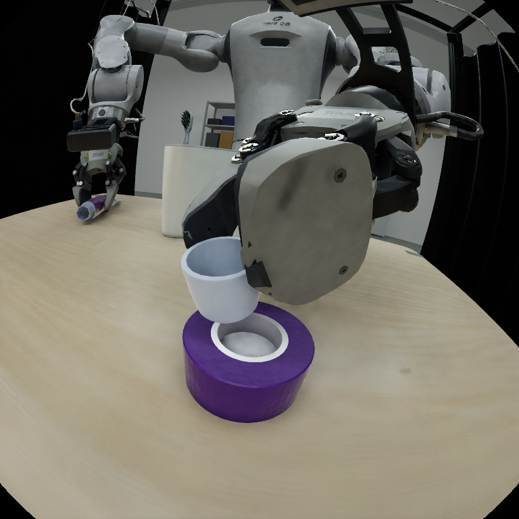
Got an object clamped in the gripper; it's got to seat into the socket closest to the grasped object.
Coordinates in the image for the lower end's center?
(227, 302)

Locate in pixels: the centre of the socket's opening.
(250, 333)

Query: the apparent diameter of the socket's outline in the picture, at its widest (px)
66 px

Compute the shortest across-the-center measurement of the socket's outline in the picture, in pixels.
41 px

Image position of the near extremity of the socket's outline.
(248, 357)

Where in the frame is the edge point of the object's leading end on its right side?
(258, 302)

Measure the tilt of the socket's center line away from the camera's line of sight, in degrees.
50°

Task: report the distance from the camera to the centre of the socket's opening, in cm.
10.4 cm

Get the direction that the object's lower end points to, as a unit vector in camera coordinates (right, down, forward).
[0.02, 0.84, 0.54]

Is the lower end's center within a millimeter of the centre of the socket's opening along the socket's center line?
no

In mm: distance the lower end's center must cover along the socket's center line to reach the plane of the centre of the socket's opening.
13.6 mm

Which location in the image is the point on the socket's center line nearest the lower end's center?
(254, 308)

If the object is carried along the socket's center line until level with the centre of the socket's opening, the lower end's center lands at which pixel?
(225, 328)

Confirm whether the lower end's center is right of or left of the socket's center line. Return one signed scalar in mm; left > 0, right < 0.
11.0

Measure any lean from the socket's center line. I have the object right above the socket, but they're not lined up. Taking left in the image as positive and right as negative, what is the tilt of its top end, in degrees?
10°

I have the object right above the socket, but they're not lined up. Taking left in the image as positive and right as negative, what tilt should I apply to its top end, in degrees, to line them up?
-10°

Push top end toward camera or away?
away

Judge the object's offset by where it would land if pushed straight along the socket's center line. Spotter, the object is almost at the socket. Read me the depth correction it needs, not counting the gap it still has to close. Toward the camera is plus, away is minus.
+1.7 mm

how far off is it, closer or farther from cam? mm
farther, 1.7 mm

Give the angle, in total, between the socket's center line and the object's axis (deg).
15°
